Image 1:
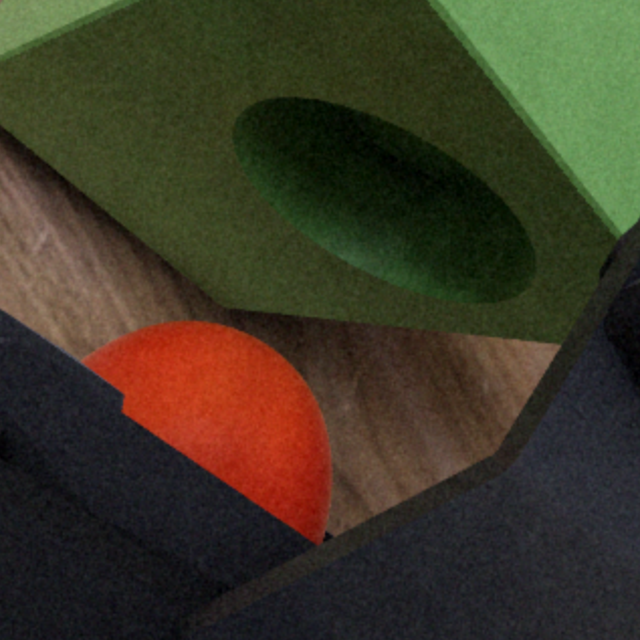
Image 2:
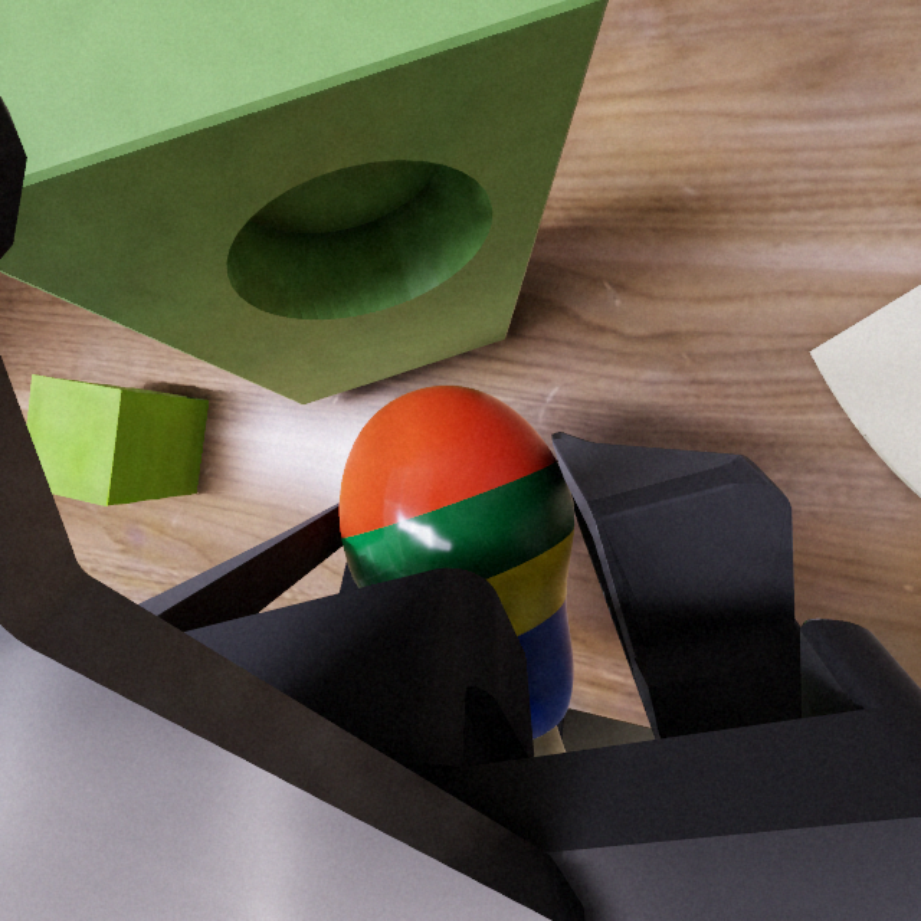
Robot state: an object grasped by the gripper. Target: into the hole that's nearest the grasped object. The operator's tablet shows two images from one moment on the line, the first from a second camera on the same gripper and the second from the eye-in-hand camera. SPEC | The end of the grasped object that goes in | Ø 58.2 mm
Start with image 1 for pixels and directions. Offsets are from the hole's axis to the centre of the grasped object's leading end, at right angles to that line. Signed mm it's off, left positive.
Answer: 7.1 mm
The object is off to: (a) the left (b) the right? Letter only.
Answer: a
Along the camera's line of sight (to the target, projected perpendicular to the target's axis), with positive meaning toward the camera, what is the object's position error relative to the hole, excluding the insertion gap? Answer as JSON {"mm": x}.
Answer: {"mm": -10.9}
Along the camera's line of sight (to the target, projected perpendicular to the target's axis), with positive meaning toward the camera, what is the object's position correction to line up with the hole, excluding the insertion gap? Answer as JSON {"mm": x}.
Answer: {"mm": 10.9}
